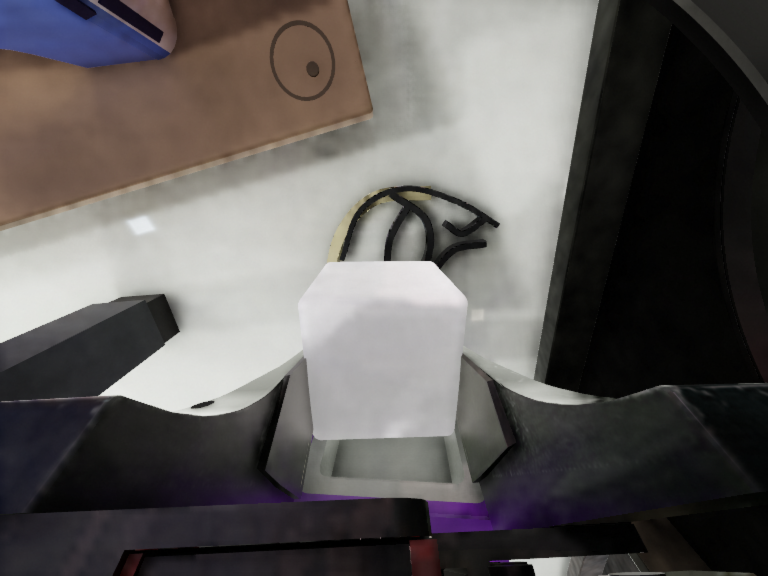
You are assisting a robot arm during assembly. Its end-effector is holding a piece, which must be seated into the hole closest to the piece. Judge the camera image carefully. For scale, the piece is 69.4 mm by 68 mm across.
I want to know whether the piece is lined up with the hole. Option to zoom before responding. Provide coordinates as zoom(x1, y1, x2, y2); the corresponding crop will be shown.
zoom(190, 210, 550, 570)
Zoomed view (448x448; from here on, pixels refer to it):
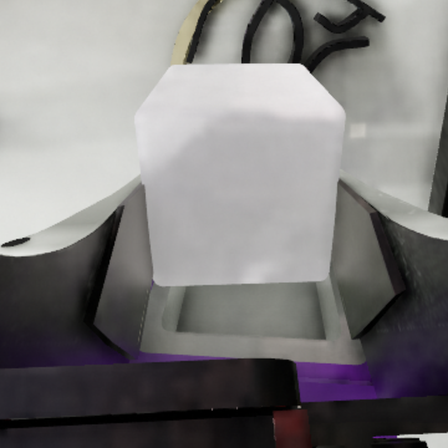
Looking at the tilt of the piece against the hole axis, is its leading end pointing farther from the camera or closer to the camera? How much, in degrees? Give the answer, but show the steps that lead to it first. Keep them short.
If it were straight, the piece would be seen about 47° from end-on
It's seen about 50° from end-on
Its tail end leans 50 - 47 = 3° farther from the camera, so its leading end points closer to the camera
So: Closer, 3 degrees
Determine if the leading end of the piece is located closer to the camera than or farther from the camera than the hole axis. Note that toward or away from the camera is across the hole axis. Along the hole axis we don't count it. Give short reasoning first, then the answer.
Leading end at [239, 228], hole at [251, 260]
Gap along the axis ≈ 14.5 mm
Pushed straight in, it lands at [239, 250]
Its miss has a component of 9.4 px farther from the camera
Scale that way ≈ 1.66 px/mm
Offset = 9.4 / 1.66 = 5.7 mm
So: Farther
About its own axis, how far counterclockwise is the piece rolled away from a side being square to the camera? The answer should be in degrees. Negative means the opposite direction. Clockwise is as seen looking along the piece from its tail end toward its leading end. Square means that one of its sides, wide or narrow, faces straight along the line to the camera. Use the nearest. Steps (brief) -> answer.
Across its leading end, its midline runs from [169, 229] to [308, 226]
Square to the camera, that would run from [169, 228] to [308, 227]
So it's rolled about 1° counterclockwise
So: 1
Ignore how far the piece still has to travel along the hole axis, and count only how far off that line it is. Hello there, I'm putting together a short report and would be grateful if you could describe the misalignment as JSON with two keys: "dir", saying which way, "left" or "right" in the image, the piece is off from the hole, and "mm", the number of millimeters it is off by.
{"dir": "left", "mm": 6.3}
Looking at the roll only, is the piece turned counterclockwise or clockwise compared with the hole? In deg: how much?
Counterclockwise, 5 degrees
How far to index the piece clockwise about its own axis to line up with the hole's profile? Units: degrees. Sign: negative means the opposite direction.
5
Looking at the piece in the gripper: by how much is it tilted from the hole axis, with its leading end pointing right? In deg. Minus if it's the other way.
0
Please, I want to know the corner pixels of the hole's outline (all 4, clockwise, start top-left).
[192, 208], [315, 213], [344, 341], [158, 330]
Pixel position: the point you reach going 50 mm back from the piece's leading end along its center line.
[238, 133]
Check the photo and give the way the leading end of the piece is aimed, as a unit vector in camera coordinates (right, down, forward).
[0.00, 0.95, 0.32]
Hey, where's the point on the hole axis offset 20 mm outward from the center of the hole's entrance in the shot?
[252, 228]
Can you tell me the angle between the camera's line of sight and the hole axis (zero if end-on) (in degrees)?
42 degrees
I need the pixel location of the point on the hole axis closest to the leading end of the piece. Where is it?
[252, 237]
